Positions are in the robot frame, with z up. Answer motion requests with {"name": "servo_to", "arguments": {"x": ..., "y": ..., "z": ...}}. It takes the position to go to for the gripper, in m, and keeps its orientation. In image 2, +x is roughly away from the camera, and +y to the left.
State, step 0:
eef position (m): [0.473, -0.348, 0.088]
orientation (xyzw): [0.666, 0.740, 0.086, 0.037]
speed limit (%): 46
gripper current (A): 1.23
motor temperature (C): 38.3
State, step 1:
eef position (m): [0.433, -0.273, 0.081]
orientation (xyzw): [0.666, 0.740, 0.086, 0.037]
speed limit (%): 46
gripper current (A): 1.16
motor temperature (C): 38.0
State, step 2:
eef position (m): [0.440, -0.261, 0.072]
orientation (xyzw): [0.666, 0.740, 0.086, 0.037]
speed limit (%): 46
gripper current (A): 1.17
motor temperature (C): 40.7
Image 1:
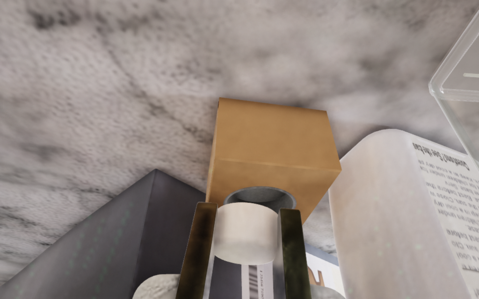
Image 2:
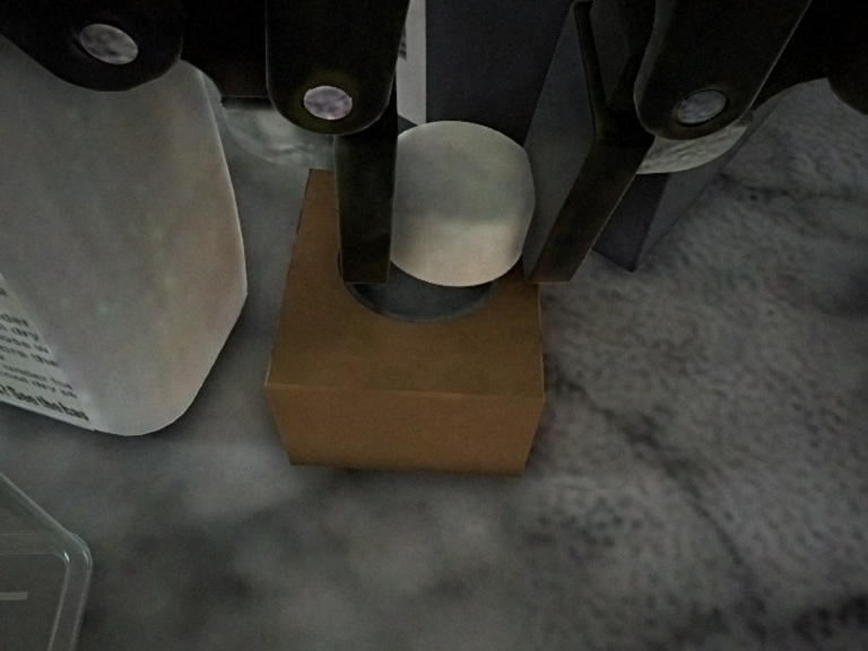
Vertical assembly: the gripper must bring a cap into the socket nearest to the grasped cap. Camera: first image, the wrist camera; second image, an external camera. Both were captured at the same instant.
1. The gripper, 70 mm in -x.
{"name": "servo_to", "arguments": {"x": 0.370, "y": -0.261, "z": 0.072}}
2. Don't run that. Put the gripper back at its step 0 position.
{"name": "servo_to", "arguments": {"x": 0.473, "y": -0.348, "z": 0.088}}
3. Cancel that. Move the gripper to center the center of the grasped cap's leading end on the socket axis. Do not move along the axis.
{"name": "servo_to", "arguments": {"x": 0.438, "y": -0.256, "z": 0.072}}
